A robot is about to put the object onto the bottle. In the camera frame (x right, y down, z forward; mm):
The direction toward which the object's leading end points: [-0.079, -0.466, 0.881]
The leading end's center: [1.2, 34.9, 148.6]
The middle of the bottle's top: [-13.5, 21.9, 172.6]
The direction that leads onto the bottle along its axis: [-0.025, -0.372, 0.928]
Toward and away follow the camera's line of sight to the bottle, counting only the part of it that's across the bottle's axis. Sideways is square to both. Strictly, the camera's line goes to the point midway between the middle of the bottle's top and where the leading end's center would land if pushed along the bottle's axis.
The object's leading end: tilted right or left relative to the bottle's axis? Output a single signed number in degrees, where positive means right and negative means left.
-3

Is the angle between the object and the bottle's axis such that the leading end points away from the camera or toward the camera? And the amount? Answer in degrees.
6 degrees toward

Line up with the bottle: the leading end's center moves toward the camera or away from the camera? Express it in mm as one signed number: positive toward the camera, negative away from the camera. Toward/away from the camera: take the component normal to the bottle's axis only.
3

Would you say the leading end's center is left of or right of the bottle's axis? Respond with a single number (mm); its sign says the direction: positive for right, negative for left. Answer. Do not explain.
14
